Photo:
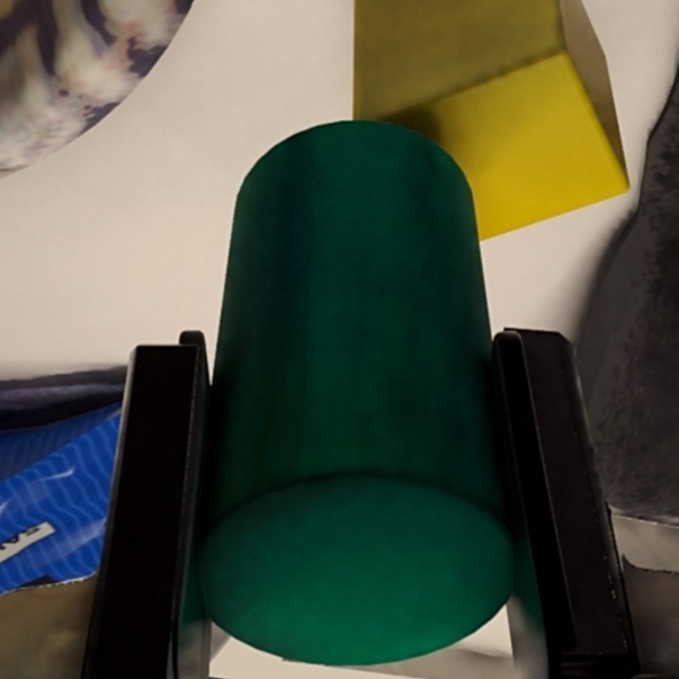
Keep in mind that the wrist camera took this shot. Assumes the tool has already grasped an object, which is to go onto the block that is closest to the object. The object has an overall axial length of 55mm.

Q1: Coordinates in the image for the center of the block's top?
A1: (495, 164)
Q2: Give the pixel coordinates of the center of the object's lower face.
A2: (354, 216)
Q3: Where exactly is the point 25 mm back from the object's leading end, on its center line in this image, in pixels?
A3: (357, 354)
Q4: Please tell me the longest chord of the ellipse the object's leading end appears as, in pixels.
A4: 239
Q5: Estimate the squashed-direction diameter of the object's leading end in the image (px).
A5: 185
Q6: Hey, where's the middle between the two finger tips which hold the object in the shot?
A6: (350, 386)
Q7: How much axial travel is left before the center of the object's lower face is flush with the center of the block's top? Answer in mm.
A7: 10.1 mm
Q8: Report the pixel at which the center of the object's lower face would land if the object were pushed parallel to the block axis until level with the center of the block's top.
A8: (352, 159)
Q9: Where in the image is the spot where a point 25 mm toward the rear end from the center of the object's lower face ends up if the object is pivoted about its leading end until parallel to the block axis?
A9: (359, 379)
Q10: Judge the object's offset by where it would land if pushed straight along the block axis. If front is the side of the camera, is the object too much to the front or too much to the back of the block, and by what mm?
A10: Too much to the front, 3.3 mm.
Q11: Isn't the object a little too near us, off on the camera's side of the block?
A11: Yes
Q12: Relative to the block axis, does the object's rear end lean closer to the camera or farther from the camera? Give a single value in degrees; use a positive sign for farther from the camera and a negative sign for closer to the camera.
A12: -10
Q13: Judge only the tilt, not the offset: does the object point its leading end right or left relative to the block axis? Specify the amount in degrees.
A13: 1° left
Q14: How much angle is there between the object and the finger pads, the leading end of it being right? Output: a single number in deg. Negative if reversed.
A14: 1
